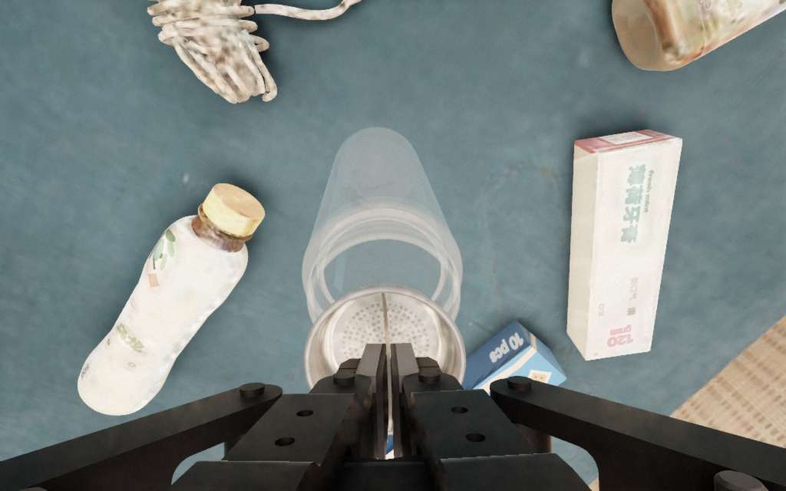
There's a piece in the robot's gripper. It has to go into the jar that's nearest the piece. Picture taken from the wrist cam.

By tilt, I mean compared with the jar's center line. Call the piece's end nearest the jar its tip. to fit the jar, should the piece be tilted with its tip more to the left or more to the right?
left
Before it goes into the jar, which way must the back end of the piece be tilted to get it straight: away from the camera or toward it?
The back end must be tilted 13° away from the camera.
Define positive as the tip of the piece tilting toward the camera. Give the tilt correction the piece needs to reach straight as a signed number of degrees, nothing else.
13
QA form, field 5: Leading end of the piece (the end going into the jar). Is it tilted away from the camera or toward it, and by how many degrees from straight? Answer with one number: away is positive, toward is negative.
13°
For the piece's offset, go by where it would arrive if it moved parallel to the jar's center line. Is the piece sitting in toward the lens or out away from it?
out
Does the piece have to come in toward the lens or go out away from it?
in
